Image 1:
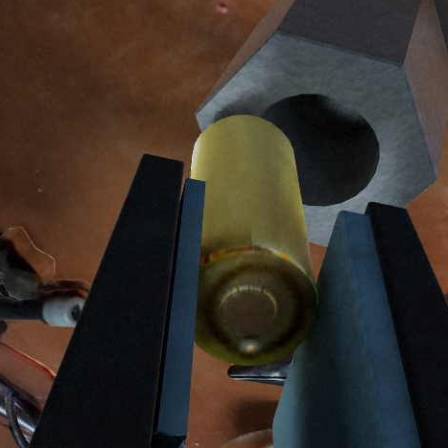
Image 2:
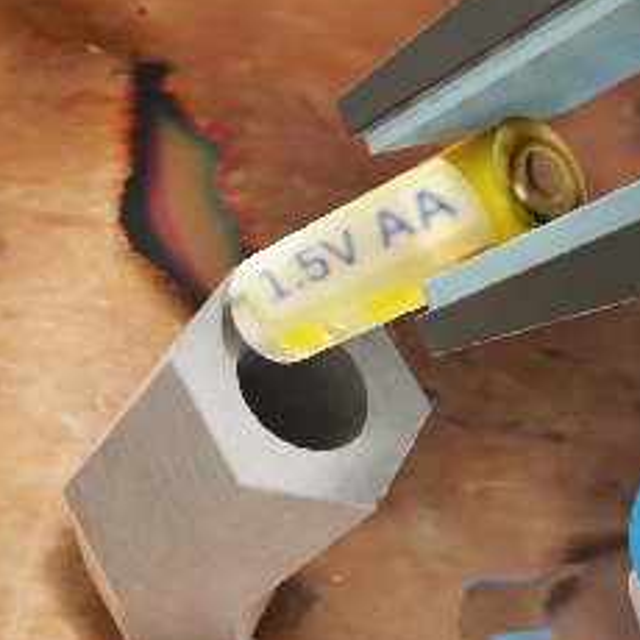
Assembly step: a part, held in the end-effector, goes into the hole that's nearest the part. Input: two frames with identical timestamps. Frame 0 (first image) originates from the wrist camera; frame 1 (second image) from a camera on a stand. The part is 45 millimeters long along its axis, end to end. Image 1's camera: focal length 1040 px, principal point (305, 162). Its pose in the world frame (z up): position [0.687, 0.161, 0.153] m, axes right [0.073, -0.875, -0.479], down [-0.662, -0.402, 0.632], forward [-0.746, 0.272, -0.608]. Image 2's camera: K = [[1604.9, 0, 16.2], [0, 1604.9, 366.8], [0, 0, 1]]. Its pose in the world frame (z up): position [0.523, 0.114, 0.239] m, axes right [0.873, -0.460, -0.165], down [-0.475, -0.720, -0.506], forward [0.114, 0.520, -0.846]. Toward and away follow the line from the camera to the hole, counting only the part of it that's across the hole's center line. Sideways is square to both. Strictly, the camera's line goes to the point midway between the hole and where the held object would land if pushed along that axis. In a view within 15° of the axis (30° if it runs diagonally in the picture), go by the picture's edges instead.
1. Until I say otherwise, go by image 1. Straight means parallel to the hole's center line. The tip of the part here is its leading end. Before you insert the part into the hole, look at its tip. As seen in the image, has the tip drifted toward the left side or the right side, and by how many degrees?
The left side, 11 degrees

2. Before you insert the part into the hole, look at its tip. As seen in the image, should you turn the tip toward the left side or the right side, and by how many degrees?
The right side, 11 degrees

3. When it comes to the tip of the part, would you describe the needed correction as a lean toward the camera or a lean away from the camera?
Toward

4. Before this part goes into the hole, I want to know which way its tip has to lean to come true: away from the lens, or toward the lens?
Toward the lens

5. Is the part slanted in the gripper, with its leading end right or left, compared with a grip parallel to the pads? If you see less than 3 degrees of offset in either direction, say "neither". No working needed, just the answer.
neither
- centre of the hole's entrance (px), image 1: (314, 148)
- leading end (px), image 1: (243, 156)
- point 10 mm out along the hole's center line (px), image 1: (301, 179)
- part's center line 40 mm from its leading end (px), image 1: (247, 286)
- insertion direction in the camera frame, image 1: [0.18, -0.43, 0.88]
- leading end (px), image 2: (273, 309)
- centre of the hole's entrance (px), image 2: (305, 383)
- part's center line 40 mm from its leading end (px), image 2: (510, 191)
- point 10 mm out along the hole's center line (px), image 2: (341, 347)
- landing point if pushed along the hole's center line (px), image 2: (258, 326)
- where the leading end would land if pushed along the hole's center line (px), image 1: (250, 143)

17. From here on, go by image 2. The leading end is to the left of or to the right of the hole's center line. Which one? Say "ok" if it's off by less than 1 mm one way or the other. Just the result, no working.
left

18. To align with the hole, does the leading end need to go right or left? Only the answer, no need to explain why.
right
